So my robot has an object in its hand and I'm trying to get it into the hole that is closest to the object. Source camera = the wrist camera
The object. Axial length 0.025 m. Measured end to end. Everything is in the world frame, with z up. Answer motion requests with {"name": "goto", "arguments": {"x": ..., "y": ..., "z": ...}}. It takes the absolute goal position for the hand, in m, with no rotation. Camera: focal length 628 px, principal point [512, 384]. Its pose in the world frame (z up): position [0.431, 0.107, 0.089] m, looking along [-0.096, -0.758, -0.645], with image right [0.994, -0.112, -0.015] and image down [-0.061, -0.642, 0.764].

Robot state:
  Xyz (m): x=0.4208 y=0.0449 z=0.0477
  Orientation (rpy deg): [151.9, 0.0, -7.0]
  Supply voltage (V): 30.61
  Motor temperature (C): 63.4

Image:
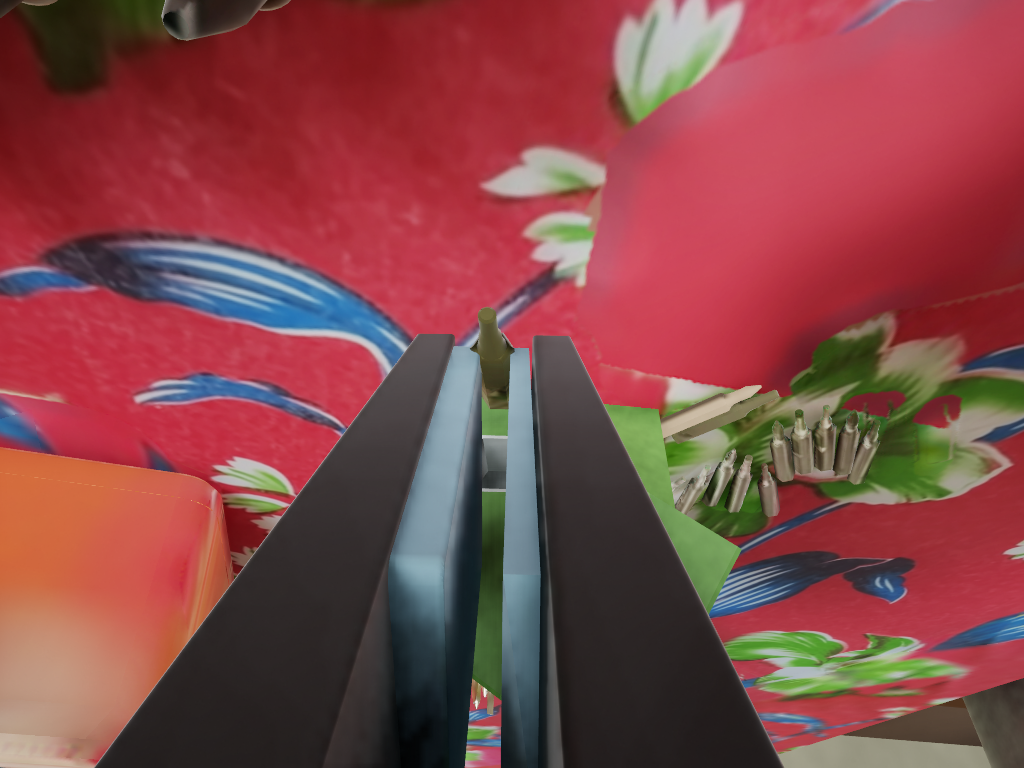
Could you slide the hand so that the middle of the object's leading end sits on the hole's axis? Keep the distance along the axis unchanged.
{"name": "goto", "arguments": {"x": 0.4203, "y": 0.0441, "z": 0.0513}}
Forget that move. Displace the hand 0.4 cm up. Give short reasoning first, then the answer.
Now at x=0.4208 y=0.0449 z=0.0477
Move by x=0.0000 y=0.0000 z=0.0040
x: 0.4208 + 0.0000 = 0.4208
y: 0.0449 + 0.0000 = 0.0449
z: 0.0477 + 0.0040 = 0.0517
So: {"name": "goto", "arguments": {"x": 0.4208, "y": 0.0449, "z": 0.0517}}
